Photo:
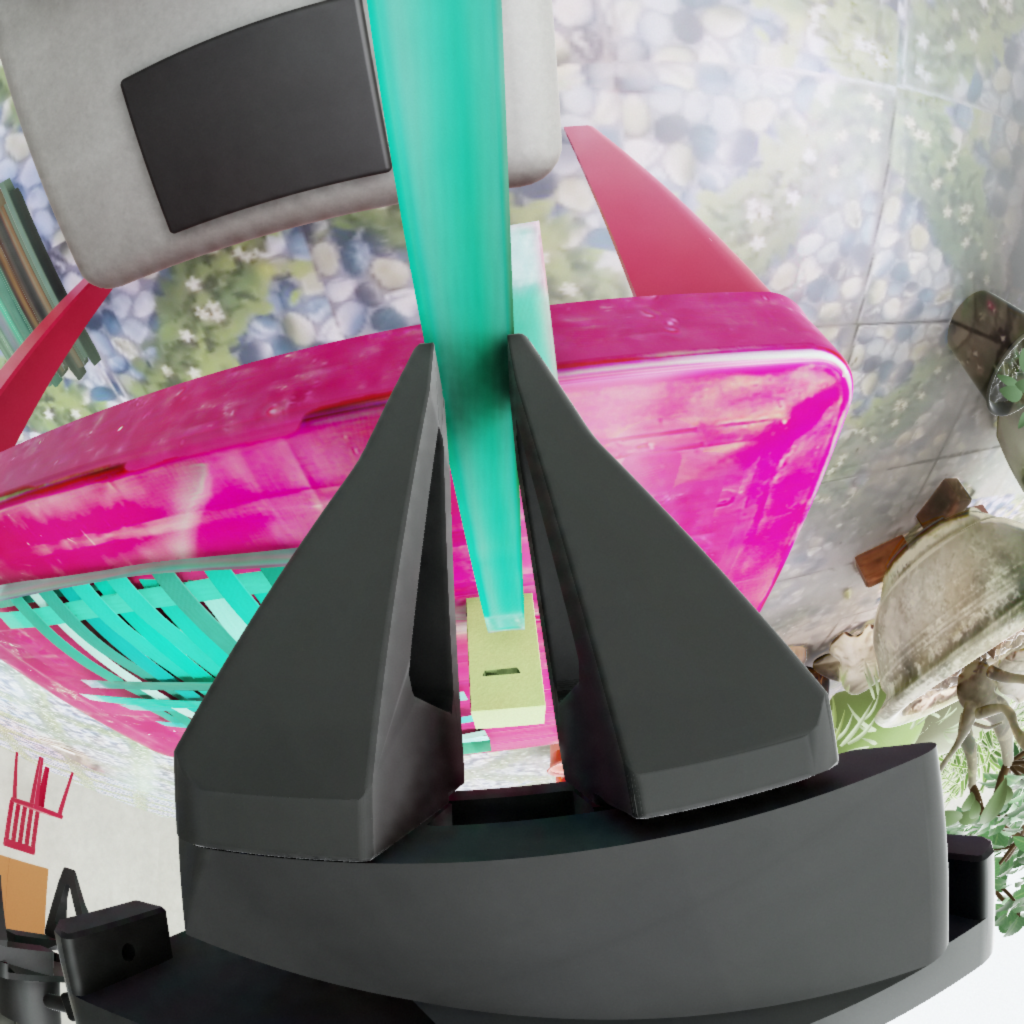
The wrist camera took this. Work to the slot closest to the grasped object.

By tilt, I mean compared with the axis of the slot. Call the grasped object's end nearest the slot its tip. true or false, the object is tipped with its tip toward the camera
false
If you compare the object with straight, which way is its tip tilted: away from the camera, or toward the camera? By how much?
Away from the camera, 9 degrees
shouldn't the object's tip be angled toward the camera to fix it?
yes
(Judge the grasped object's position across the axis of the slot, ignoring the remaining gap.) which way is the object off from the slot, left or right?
right
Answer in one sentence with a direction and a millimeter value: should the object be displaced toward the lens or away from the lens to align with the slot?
It should be displaced 6.0 mm toward the lens.
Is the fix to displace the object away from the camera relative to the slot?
No
